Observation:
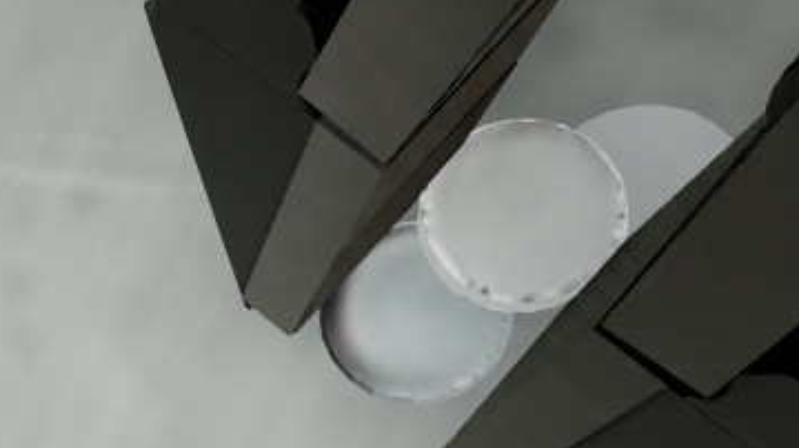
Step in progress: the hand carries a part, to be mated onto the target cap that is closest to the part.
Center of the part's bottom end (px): (518, 218)
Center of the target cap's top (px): (414, 310)
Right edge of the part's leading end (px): (623, 212)
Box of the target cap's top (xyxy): [318, 219, 514, 403]
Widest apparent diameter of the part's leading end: 207 px
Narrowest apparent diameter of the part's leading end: 187 px
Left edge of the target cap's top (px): (317, 315)
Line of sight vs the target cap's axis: 10°
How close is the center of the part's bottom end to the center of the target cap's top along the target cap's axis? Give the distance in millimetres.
Unclear when looking along the axis: about 0 to 12 mm. A side view would settle it.
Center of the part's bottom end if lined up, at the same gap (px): (414, 304)
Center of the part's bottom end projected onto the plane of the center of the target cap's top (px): (515, 226)
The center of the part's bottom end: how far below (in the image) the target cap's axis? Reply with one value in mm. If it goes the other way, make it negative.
-8.1
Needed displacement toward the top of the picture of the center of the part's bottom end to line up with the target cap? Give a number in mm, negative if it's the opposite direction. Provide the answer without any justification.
-8.1
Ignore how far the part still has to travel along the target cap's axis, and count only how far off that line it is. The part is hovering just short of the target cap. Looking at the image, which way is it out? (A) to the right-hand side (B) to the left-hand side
A
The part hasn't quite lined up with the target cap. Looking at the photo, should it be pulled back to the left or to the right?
It should be pulled back to the left.
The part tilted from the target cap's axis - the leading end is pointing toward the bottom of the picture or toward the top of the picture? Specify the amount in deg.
Down, 1°
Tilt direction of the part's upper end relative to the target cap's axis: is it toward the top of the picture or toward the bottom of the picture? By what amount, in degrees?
Up, 1°
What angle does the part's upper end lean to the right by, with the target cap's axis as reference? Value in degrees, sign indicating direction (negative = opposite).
4
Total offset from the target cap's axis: 13.0 mm
